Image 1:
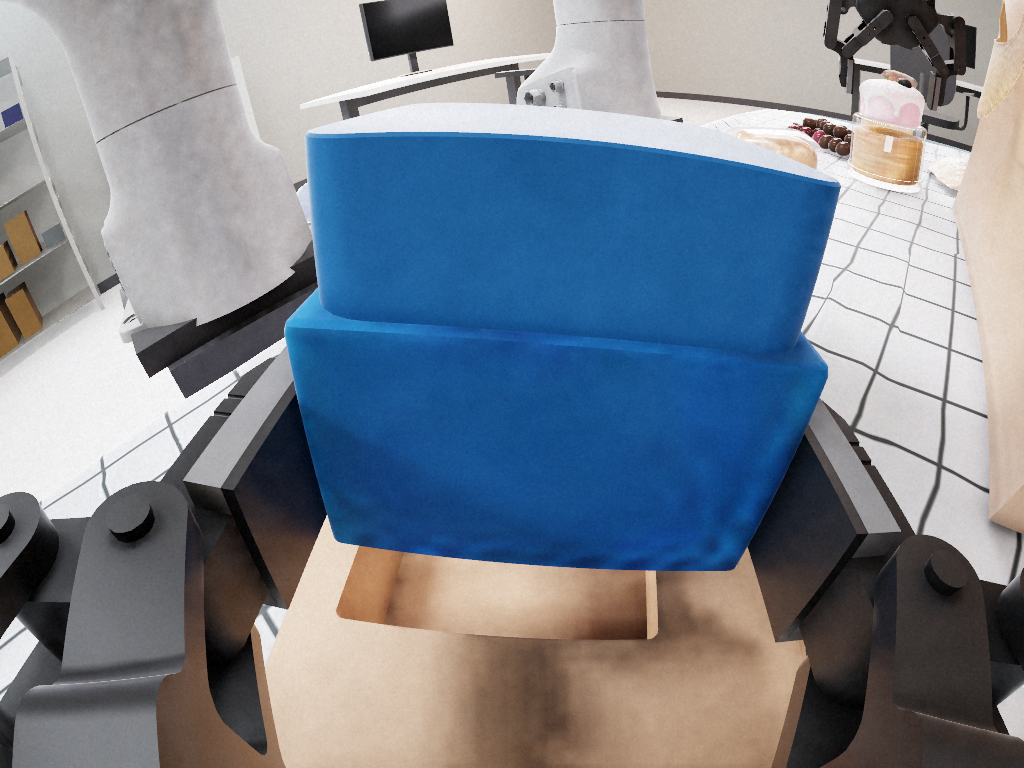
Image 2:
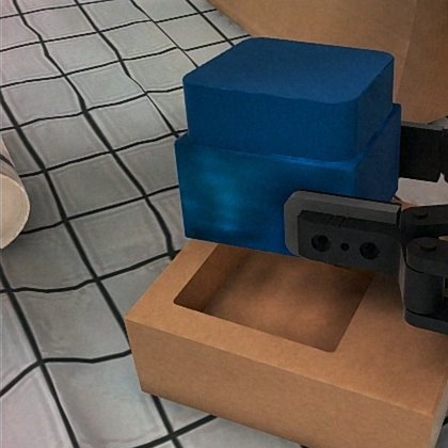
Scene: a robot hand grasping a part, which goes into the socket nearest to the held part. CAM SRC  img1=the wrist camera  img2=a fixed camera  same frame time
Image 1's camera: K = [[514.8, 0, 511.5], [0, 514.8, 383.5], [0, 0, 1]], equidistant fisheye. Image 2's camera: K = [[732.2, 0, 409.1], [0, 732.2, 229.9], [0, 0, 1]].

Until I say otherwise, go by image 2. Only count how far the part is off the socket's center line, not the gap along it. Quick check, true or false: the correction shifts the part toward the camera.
True

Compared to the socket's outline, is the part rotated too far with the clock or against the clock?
against

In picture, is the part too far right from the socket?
Yes

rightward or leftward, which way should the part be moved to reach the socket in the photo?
leftward

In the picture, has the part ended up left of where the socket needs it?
No

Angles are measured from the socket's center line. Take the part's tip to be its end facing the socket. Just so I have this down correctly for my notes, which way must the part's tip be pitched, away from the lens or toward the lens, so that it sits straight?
Away

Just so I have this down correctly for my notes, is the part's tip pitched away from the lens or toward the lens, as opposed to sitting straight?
Toward

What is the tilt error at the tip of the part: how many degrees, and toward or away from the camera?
11° toward the camera
